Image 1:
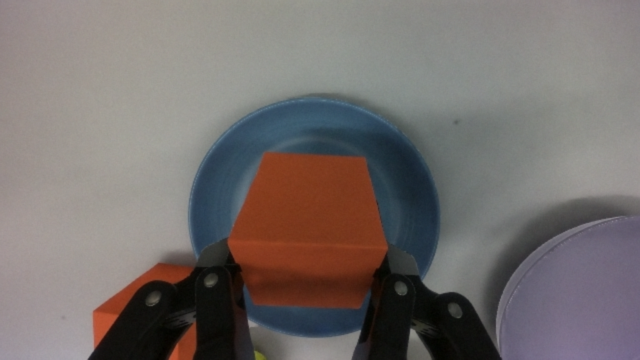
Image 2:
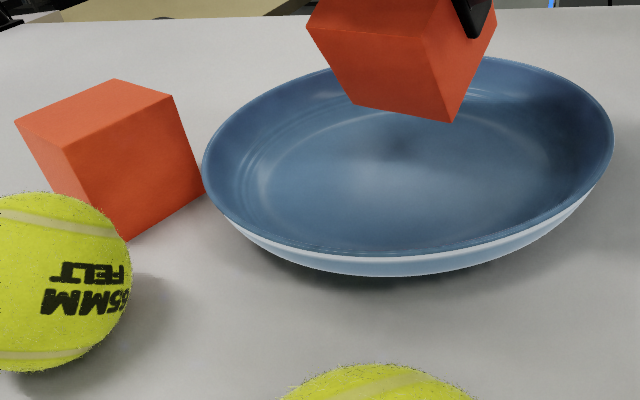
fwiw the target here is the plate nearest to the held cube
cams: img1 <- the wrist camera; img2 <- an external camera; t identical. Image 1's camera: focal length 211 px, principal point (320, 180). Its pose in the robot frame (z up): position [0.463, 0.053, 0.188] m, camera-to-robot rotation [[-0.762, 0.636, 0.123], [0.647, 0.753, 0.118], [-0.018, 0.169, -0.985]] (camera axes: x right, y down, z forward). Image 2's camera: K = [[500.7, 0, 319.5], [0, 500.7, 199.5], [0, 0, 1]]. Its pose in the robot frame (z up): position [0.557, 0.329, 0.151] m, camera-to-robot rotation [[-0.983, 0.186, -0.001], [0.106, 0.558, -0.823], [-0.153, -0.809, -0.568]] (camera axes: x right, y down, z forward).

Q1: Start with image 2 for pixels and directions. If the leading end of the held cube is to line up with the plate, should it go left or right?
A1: left
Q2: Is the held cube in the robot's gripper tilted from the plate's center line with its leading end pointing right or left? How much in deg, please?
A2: right, 14 degrees
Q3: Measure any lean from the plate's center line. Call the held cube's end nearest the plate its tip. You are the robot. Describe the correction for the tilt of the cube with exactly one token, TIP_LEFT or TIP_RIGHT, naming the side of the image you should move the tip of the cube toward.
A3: TIP_LEFT
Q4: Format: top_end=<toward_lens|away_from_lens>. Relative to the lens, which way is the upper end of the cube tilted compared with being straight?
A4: top_end=toward_lens
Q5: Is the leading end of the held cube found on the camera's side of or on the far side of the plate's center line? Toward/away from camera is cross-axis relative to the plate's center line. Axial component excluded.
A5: far side
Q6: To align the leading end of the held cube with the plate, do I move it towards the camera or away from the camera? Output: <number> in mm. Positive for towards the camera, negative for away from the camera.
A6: 30.4
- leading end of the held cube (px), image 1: (313, 191)
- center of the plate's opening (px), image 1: (312, 229)
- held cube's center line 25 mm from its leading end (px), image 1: (311, 221)
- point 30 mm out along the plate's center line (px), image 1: (310, 248)
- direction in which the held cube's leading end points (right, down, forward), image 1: [0.02, -0.65, 0.76]
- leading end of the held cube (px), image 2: (422, 66)
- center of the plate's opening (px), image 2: (392, 123)
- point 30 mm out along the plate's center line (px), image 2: (387, 67)
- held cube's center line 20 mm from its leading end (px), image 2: (412, 41)
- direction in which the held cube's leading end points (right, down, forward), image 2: [0.42, 0.41, 0.81]
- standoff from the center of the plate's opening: 17.2 mm
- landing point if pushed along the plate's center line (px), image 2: (423, 96)
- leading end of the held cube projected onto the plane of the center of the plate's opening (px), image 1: (314, 186)
